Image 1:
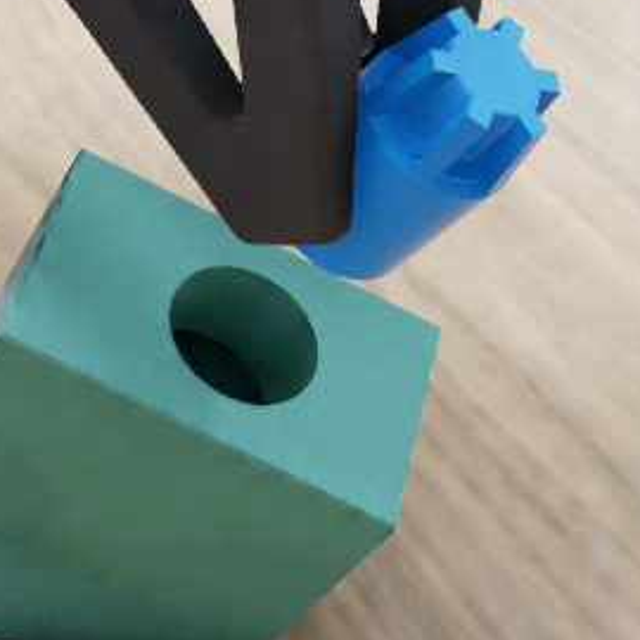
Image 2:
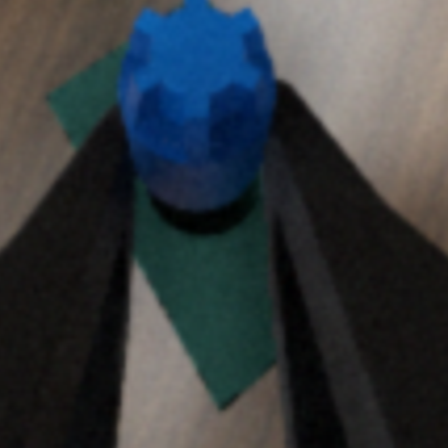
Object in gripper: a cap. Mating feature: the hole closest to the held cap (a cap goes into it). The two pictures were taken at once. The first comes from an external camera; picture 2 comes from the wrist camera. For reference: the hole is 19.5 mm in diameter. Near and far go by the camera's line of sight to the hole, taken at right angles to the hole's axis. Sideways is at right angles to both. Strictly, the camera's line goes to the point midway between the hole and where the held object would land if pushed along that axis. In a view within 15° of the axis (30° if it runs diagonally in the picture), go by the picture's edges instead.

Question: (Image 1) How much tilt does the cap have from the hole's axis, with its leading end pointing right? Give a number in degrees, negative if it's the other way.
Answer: -7
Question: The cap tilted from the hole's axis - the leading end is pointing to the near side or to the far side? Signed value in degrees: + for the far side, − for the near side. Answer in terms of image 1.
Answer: 3
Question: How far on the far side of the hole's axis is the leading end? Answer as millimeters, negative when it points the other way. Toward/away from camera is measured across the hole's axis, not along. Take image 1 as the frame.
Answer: 0.7
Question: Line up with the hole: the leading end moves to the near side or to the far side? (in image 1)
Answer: Near side
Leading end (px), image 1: (340, 208)
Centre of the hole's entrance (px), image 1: (244, 334)
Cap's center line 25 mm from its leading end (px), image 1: (474, 90)
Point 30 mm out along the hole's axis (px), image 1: (359, 188)
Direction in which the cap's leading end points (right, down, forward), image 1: [-0.38, 0.43, 0.82]
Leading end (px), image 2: (197, 138)
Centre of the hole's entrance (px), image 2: (204, 166)
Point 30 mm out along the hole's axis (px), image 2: (202, 127)
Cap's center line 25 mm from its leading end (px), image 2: (197, 61)
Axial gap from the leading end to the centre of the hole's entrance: 25.2 mm
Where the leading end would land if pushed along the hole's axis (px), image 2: (200, 169)
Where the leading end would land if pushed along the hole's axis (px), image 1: (245, 328)
